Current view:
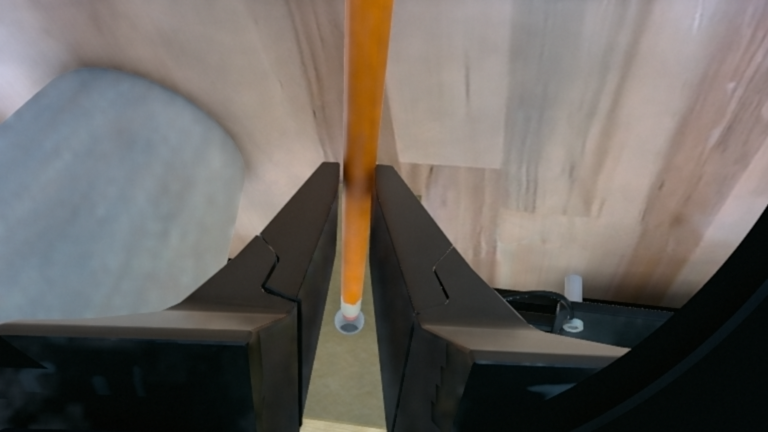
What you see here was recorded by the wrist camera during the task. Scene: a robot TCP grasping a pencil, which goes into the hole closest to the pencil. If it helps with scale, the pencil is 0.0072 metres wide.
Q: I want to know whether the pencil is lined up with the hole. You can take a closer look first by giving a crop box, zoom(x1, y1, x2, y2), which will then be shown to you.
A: zoom(310, 260, 410, 360)
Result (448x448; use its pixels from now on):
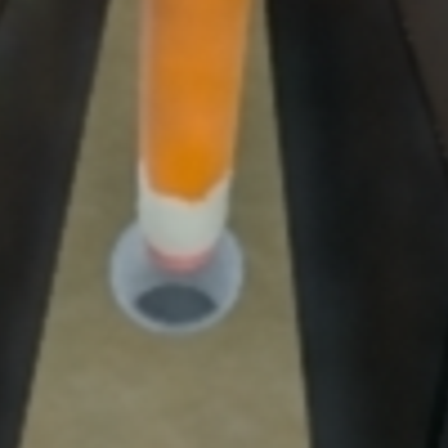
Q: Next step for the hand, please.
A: Tilt the pencil's tail end 4.5° further from the camera, pivoting on its leading end. Move the pencil 1.7 mm further from the camera. Then push it straight in.
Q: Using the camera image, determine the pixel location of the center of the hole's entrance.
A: (176, 269)
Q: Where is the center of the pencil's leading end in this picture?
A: (180, 237)
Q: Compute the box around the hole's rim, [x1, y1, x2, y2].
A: [117, 214, 235, 326]
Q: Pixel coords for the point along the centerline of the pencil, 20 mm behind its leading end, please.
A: (185, 156)
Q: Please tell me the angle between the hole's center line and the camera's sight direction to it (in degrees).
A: 21.9
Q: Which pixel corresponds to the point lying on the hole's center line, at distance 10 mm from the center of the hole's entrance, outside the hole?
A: (178, 225)
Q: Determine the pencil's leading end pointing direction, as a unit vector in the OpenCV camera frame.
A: [-0.07, 0.47, 0.88]
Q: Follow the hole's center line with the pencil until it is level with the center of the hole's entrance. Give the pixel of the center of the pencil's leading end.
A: (178, 288)
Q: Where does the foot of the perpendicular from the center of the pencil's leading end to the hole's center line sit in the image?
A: (179, 218)
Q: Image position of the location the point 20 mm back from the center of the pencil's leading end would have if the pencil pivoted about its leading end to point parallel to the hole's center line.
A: (185, 137)
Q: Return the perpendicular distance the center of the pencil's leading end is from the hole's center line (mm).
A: 1.7
